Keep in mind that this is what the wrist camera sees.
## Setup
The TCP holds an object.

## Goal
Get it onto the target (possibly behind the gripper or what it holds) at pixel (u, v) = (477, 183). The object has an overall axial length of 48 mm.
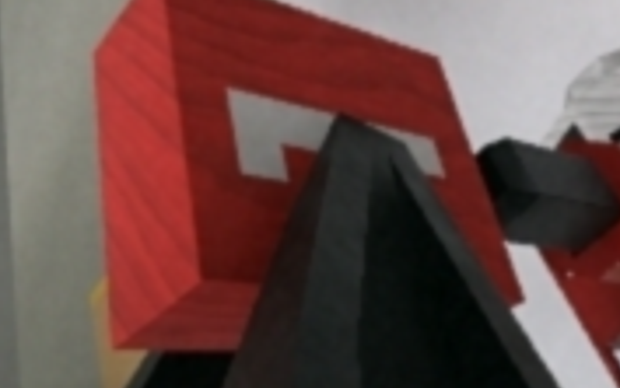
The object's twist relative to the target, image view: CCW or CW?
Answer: CW

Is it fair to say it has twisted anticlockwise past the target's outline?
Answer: No

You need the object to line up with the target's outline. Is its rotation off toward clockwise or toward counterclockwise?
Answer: It's off toward clockwise.

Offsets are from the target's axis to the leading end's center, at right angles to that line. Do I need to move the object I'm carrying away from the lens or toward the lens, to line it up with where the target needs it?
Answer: I need to move it toward the lens.

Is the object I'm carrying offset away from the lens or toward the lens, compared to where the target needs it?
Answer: It's offset away from the lens.

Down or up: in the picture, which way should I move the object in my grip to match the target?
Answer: up
